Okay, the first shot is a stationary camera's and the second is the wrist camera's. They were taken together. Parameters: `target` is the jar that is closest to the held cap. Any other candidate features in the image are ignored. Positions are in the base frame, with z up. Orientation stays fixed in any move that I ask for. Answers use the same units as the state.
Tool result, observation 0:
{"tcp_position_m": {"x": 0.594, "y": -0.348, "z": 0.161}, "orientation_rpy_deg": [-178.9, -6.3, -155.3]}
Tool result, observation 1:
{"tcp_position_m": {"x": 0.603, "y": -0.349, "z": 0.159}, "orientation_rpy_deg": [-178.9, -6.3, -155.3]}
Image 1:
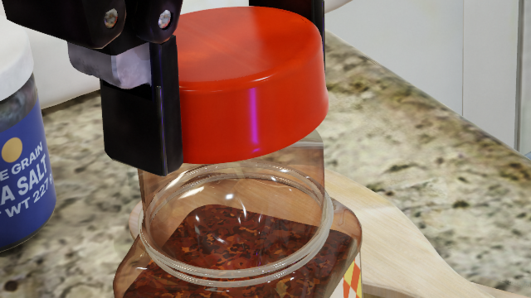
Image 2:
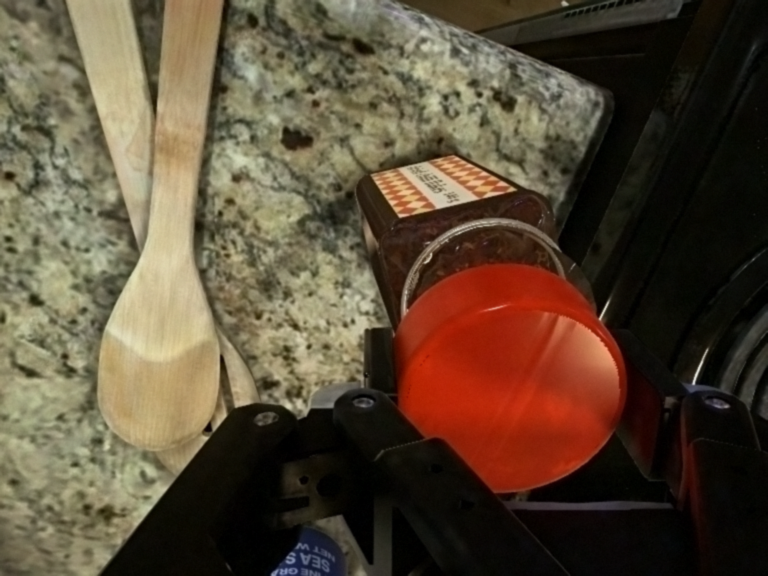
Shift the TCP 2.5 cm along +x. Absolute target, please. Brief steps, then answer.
Now at {"x": 0.603, "y": -0.349, "z": 0.159}
Move by {"x": 0.025, "y": 0.000, "z": 0.000}
x: 0.603 + 0.025 = 0.628
y: -0.349 + 0.000 = -0.349
z: 0.159 + 0.000 = 0.159
=> {"x": 0.628, "y": -0.349, "z": 0.159}
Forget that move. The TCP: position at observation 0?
{"x": 0.594, "y": -0.348, "z": 0.161}
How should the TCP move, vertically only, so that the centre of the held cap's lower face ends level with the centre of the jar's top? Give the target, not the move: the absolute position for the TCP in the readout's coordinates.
{"x": 0.603, "y": -0.349, "z": 0.153}
